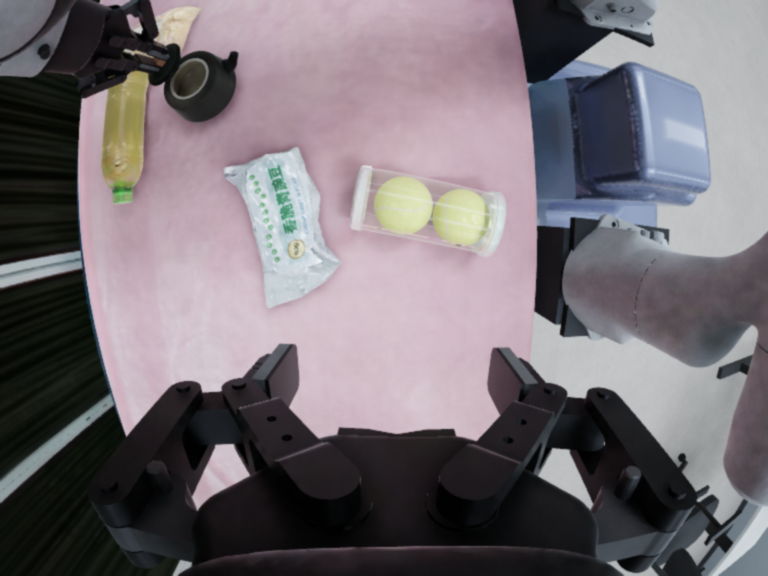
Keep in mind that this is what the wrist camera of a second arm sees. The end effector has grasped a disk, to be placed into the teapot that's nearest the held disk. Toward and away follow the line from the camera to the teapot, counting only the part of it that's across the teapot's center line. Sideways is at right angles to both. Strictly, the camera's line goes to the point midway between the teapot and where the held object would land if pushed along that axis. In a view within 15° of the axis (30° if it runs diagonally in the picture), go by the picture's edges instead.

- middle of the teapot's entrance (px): [188, 78]
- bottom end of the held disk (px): [170, 67]
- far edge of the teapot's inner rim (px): [177, 70]
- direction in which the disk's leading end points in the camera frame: [0.24, -0.12, 0.96]
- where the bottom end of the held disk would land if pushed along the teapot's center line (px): [172, 69]
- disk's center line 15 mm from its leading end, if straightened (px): [164, 63]
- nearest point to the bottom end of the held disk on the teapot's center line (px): [185, 76]
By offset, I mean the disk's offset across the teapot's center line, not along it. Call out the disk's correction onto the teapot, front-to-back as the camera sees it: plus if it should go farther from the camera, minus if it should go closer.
-34.1 mm
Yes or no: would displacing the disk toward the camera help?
Yes
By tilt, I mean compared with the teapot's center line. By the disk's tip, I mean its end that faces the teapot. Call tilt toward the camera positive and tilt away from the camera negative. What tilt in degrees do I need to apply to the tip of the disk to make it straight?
-14°
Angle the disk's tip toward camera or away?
away
